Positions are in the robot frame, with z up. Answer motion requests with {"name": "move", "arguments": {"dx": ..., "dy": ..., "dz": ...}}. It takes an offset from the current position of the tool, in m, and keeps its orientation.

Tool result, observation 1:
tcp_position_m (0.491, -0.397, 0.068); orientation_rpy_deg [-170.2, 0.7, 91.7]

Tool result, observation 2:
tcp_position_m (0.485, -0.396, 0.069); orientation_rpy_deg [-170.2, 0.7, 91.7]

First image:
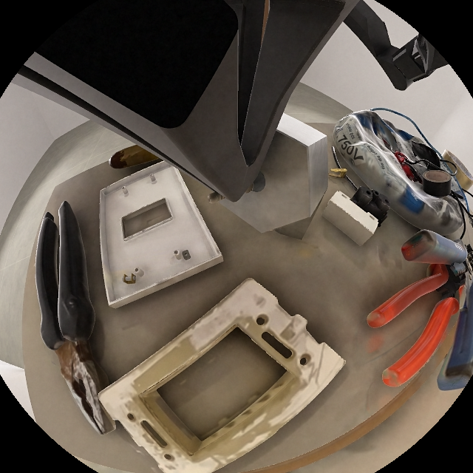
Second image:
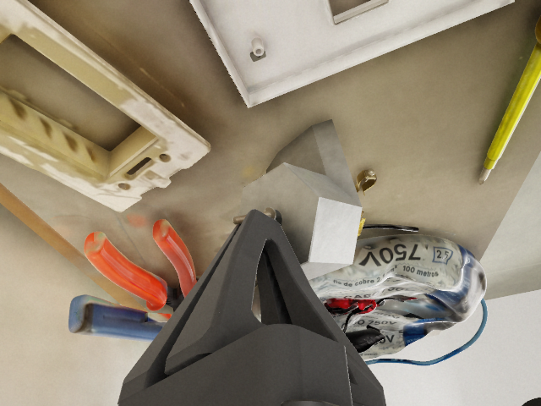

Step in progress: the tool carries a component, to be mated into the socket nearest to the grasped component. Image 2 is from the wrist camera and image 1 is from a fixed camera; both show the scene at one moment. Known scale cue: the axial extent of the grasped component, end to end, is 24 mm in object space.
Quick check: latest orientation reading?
[-170.2, 0.7, 91.7]
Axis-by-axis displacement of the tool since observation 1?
(-0.006, 0.001, 0.001)
